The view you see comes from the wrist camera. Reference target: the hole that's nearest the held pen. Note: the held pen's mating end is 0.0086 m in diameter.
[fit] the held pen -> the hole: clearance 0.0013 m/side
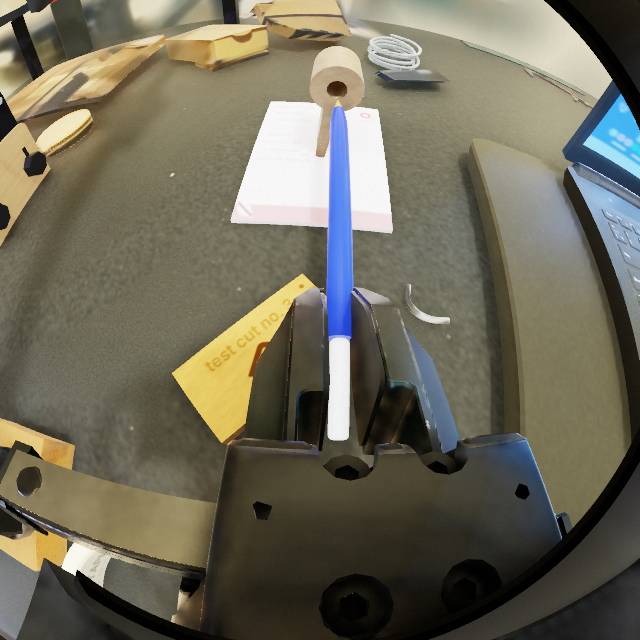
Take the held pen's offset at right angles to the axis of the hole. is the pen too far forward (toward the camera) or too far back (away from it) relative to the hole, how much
too far back, 6.7 mm
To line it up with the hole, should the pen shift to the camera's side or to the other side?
the camera's side
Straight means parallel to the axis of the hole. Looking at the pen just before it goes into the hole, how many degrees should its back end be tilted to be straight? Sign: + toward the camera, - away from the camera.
+6°
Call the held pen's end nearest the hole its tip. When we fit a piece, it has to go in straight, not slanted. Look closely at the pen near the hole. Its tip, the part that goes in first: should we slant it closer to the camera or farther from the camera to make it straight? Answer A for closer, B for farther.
B
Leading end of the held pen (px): [337, 100]
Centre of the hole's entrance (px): [337, 89]
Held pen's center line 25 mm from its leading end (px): [338, 125]
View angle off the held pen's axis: 31°
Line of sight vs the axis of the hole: 23°
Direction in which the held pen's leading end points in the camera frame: [0.03, -0.94, 0.34]
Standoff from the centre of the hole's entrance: 0.3 mm
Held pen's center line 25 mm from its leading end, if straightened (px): [337, 121]
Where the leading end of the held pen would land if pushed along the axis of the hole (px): [337, 100]
